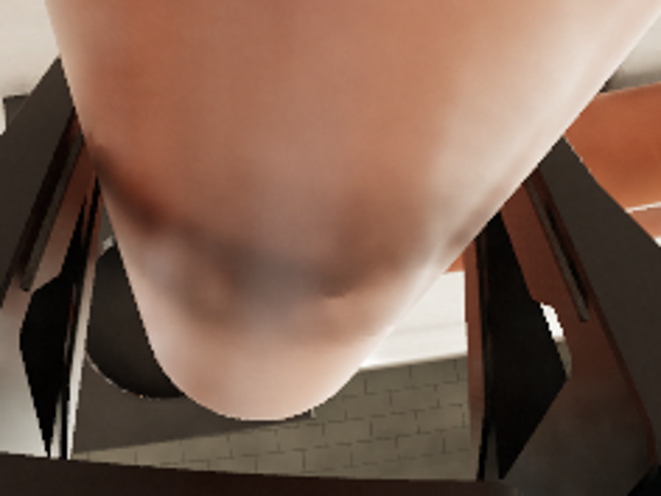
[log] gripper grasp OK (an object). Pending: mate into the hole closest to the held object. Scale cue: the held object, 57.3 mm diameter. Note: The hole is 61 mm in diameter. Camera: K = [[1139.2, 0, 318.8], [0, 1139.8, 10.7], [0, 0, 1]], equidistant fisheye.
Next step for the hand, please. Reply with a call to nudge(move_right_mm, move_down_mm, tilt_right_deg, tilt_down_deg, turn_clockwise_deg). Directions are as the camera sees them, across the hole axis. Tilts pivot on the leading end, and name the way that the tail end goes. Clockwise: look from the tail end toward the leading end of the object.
nudge(-31.4, -6.9, -1, 6, 0)
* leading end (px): (258, 308)
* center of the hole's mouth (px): (160, 310)
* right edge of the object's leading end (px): (372, 309)
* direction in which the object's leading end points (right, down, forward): [-0.09, 0.43, 0.90]
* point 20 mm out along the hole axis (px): (156, 305)
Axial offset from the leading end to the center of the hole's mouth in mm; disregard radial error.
Hard to tell from nearly end-on: probably 81 to 122 mm. A side view would settle it.
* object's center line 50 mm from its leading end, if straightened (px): (264, 288)
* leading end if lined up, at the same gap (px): (134, 277)
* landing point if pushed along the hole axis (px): (252, 332)
